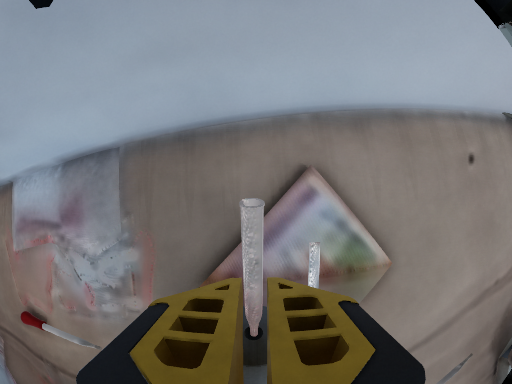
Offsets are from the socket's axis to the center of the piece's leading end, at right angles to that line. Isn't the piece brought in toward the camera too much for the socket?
Yes

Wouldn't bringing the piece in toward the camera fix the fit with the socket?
No

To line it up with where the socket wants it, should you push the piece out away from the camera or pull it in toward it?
Push out
